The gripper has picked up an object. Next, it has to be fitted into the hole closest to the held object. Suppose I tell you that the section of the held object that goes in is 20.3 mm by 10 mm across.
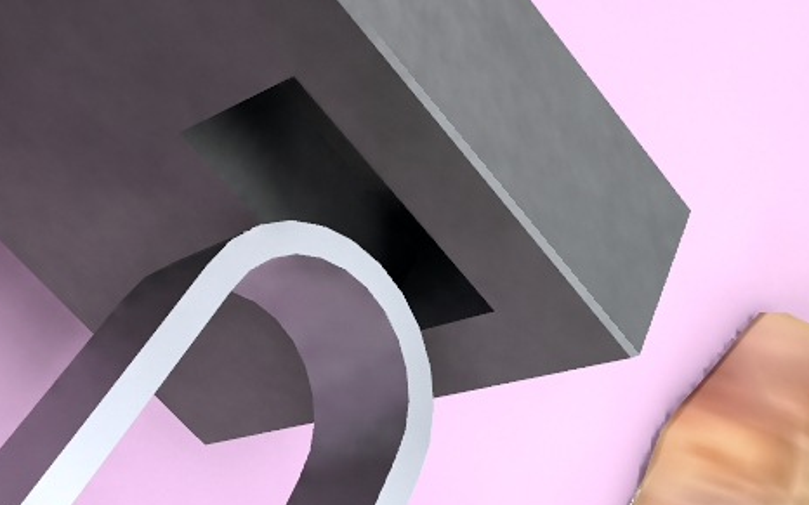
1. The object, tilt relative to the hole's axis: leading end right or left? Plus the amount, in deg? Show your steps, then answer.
Leading end at (333, 281)
10 mm back along its center line: (268, 388)
If it were straight, that would be at (270, 389)
The difference has a component of 2.3 px left
At about 15.37 px/mm, that's 2.3 / 15.37 = 0.1 mm
Its back end leans asin(0.1 / 10) = 1° that way, so its leading end points right
So: Right, 1 degree
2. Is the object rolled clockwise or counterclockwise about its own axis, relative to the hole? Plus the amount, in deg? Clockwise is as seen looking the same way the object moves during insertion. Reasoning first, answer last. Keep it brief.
Across its leading end, its midline runs from (284, 229) to (381, 332)
Matched to the hole, that would run from (286, 228) to (379, 333)
So it's rolled about 2° counterclockwise
So: Counterclockwise, 2 degrees
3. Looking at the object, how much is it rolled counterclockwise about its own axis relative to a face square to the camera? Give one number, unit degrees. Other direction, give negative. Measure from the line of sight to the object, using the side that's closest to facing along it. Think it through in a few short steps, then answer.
Across its leading end, its midline runs from (284, 229) to (381, 332)
Square to the camera, that would run from (269, 242) to (398, 321)
So it's rolled about 25° clockwise
So: -25
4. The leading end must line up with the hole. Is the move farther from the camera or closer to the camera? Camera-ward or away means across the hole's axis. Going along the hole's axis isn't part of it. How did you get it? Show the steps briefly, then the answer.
Leading end at (333, 281), hole at (335, 221)
Gap along the axis ≈ 6.9 mm
Pushed straight in, it lands at (372, 215)
Its miss has a component of 23.6 px closer to the camera
Scale that way ≈ 8.44 px/mm
Offset = 23.6 / 8.44 = 2.8 mm
So: Farther
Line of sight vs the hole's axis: 52 degrees
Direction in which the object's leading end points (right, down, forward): [0.43, -0.64, 0.63]
